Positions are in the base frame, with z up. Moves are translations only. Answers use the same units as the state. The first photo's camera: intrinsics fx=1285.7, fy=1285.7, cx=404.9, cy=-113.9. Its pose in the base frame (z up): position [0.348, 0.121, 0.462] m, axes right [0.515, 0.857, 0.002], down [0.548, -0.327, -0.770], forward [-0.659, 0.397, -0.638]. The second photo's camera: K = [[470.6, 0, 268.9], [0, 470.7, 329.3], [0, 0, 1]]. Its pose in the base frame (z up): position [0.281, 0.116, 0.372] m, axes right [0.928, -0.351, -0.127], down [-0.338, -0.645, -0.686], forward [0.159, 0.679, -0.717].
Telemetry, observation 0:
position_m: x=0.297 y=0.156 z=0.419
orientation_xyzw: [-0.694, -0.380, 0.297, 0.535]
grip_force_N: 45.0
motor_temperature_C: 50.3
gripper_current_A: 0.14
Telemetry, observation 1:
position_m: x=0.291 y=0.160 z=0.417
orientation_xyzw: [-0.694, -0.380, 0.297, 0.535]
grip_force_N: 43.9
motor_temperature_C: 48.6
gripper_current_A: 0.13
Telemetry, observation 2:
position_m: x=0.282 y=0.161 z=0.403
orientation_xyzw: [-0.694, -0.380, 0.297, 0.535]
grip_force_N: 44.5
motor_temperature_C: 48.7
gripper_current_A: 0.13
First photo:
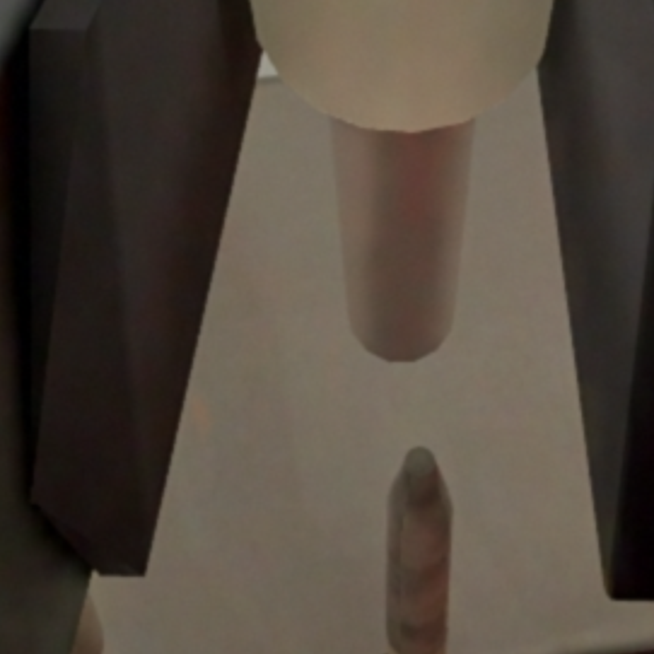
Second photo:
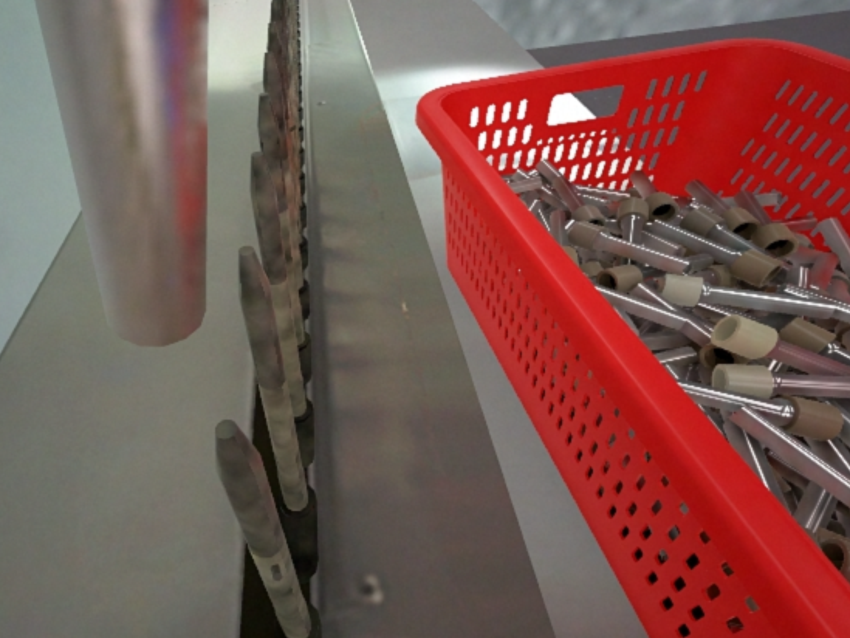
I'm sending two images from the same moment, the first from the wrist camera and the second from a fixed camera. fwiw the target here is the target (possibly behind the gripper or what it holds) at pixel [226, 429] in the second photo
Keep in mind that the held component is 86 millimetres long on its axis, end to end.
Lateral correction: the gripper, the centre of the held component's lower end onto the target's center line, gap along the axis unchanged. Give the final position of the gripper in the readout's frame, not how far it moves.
x=0.285 y=0.162 z=0.403

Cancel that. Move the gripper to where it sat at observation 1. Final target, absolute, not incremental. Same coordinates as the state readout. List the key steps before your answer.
Now at x=0.282 y=0.161 z=0.403
Move by x=0.009 y=-0.001 z=0.014
x: 0.282 + 0.009 = 0.291
y: 0.161 - 0.001 = 0.160
z: 0.403 + 0.014 = 0.417
Final answer: x=0.291 y=0.160 z=0.417

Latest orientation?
[-0.694, -0.380, 0.297, 0.535]

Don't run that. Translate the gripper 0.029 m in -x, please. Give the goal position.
x=0.253 y=0.161 z=0.403
